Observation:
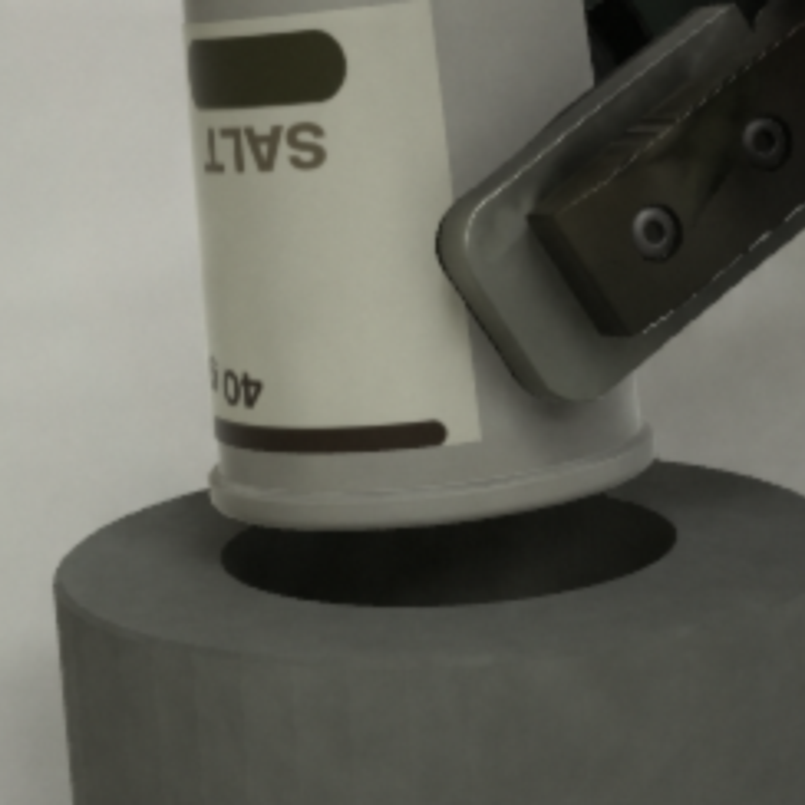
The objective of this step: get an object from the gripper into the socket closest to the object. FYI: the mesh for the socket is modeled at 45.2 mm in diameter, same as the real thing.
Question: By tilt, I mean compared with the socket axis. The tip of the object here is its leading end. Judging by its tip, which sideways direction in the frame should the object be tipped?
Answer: Left

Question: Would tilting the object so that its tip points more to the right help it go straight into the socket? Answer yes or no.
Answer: no

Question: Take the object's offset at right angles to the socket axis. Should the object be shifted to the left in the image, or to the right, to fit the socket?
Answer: It should be shifted to the right.

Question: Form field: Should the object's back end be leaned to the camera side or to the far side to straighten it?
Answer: The back end should be leaned 3° to the camera side.

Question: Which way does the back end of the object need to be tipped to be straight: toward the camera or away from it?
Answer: The back end needs to be tipped toward the camera.

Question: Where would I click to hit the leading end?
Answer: (433, 482)

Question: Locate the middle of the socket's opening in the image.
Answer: (447, 542)

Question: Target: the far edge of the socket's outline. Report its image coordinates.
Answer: (444, 488)

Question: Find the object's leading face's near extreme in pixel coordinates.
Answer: (434, 528)

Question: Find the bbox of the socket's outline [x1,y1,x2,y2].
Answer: [219, 486, 675, 607]

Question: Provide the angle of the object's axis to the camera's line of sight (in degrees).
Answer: 79°

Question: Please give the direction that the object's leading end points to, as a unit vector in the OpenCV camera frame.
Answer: [0.11, 0.98, 0.18]

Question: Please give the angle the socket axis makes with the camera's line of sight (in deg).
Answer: 75°

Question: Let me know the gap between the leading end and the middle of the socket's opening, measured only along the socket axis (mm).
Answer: 6.2 mm

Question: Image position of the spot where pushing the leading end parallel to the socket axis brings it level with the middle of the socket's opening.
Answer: (436, 542)
